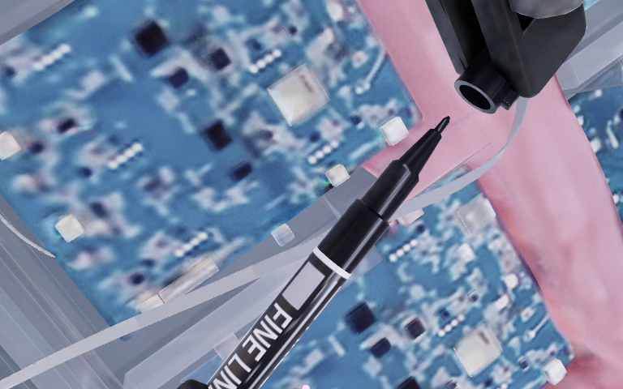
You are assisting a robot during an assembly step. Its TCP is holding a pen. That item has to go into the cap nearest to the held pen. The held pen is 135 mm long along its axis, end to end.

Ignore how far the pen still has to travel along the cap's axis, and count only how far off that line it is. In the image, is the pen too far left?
Yes
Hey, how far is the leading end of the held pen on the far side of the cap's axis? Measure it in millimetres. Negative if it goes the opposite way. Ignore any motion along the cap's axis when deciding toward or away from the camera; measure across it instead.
0.2
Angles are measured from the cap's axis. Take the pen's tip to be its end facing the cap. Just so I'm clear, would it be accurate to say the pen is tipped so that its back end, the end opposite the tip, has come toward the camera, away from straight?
No
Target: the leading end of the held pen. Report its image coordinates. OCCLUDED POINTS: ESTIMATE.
(449, 116)
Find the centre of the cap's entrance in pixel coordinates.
(474, 97)
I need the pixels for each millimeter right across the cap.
4.6
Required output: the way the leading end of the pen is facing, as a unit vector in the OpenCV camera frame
[0.62, -0.78, -0.04]
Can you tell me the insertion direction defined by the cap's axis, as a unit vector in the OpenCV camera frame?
[0.64, -0.76, 0.10]
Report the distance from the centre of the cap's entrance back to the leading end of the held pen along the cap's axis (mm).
7.0
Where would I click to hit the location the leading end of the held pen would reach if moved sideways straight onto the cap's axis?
(455, 121)
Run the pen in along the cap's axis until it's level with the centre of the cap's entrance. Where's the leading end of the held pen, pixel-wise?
(468, 92)
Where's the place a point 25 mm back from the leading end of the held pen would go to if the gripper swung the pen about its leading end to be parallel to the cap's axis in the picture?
(376, 204)
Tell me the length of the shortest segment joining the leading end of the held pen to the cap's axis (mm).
1.6
